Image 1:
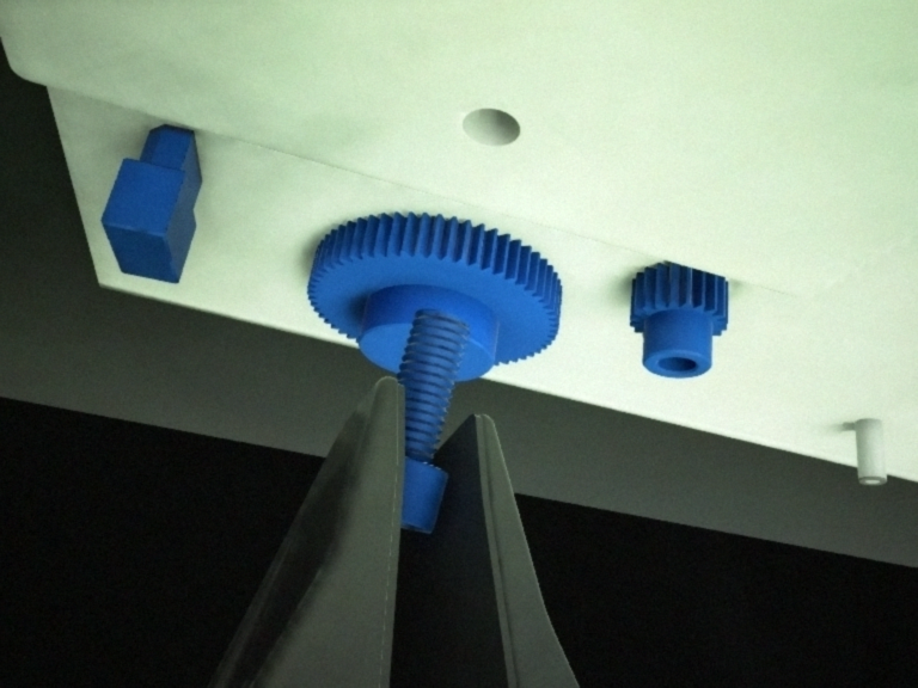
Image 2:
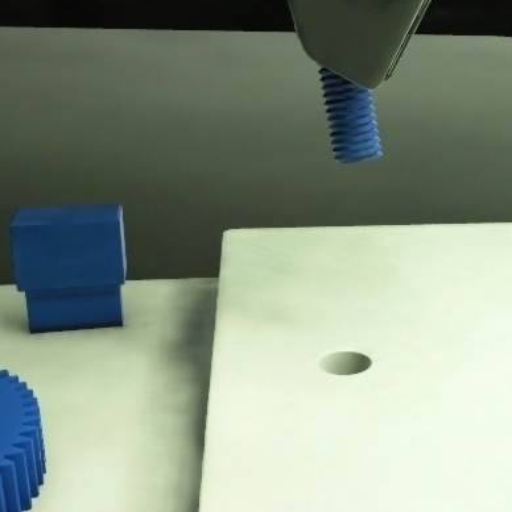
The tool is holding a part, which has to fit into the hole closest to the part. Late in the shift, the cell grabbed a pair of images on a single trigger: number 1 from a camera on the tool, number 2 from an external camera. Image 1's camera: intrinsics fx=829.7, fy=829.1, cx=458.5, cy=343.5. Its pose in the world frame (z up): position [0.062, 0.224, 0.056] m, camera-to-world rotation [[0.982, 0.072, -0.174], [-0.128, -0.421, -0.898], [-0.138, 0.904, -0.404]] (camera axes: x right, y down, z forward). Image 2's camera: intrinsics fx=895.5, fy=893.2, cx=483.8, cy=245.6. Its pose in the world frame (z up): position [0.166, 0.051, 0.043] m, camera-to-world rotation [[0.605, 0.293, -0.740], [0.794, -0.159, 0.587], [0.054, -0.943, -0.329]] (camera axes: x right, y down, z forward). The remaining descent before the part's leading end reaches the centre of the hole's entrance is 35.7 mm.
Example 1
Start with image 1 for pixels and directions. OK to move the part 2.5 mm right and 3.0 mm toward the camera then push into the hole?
Not yet. That move goes the wrong way. Tilt the part's rear end 7° right and 8° toward the camera, pivoting on its leading end. Move the part 2.5 mm right and 3.0 mm away from the camera. Then push it straight in.
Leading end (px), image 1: (443, 320)
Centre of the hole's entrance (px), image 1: (490, 128)
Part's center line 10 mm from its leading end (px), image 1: (423, 389)
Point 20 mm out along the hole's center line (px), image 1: (474, 236)
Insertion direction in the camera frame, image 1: [0.14, -0.90, 0.40]
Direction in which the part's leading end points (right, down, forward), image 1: [0.26, -0.93, 0.27]
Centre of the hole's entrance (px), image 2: (344, 362)
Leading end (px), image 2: (358, 158)
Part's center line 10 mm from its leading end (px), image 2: (348, 97)
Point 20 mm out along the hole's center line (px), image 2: (345, 254)
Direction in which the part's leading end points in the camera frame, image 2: [0.13, 0.95, 0.29]
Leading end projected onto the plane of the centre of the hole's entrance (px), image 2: (356, 353)
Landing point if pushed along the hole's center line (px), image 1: (477, 114)
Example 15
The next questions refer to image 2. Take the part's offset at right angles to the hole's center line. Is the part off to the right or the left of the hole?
It's off to the right.
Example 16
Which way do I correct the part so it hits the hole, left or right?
left
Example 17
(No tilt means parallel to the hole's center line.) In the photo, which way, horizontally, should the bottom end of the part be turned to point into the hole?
Left
